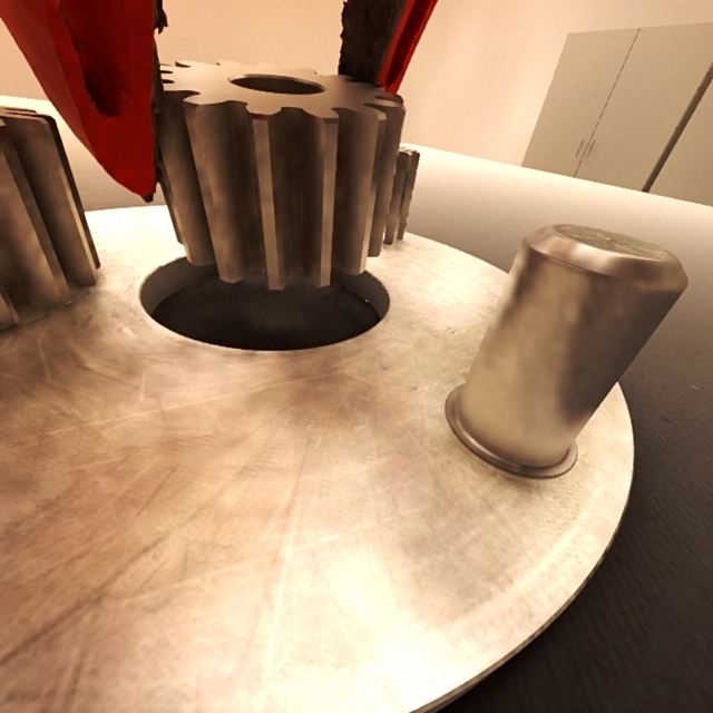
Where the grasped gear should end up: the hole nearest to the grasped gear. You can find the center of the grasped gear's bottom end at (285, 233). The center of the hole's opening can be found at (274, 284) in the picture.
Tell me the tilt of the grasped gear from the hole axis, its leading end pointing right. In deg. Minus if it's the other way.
3
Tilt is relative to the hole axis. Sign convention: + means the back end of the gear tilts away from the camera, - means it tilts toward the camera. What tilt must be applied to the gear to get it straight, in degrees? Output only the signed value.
+11
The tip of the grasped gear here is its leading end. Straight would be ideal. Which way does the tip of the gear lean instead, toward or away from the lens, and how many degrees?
Away from the lens, 11°
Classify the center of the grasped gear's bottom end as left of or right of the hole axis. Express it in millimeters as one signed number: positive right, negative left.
2
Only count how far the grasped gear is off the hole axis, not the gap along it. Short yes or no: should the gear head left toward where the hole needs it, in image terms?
Yes
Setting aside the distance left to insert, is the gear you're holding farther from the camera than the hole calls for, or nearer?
Farther
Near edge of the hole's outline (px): (272, 350)
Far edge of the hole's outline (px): (275, 246)
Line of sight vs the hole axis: 66°
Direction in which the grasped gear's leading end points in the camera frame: [-0.10, 0.69, 0.72]
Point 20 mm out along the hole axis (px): (273, 183)
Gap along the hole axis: 10 mm
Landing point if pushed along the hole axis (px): (285, 275)
